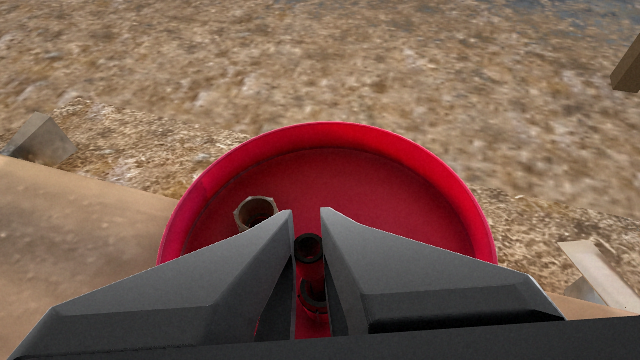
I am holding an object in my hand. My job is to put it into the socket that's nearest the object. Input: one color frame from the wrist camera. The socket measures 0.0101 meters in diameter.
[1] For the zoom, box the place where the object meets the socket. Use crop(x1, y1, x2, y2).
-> crop(260, 220, 360, 320)
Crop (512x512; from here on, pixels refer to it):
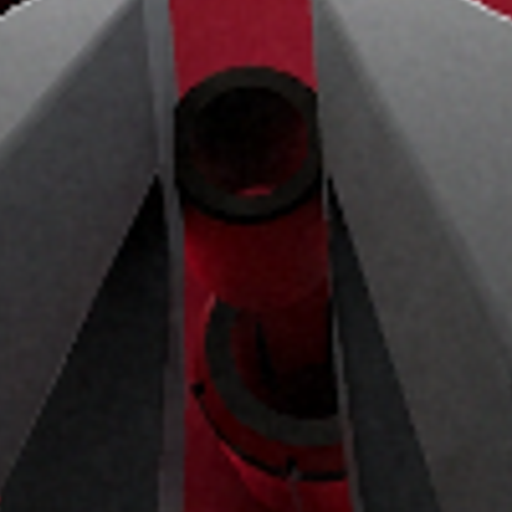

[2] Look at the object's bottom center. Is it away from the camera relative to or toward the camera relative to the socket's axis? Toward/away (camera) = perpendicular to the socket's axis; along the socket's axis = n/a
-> away

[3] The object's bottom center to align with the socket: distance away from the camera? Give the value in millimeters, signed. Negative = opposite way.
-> -4.5

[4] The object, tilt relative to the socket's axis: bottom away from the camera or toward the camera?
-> away

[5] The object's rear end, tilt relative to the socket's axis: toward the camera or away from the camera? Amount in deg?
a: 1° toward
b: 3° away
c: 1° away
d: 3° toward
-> d

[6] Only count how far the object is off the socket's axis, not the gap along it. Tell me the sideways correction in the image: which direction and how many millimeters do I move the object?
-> Right, 2.3 mm

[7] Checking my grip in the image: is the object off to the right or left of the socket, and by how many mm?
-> Left, 2.3 mm

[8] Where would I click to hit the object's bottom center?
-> (262, 237)

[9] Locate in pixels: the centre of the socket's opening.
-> (312, 339)

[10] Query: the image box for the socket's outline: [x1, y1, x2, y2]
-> [231, 262, 392, 418]

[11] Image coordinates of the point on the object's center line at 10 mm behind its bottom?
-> (253, 174)

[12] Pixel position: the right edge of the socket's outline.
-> (393, 328)

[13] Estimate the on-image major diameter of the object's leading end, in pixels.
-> 156

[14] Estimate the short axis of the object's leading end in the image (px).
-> 147

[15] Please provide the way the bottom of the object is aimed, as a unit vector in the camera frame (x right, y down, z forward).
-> [0.03, 0.55, 0.84]

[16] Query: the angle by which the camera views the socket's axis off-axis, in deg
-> 21

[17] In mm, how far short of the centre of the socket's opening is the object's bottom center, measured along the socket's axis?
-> 6.3 mm

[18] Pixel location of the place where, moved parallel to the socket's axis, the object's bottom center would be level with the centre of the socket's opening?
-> (268, 277)

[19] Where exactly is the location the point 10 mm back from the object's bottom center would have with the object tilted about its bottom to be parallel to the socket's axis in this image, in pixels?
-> (252, 166)
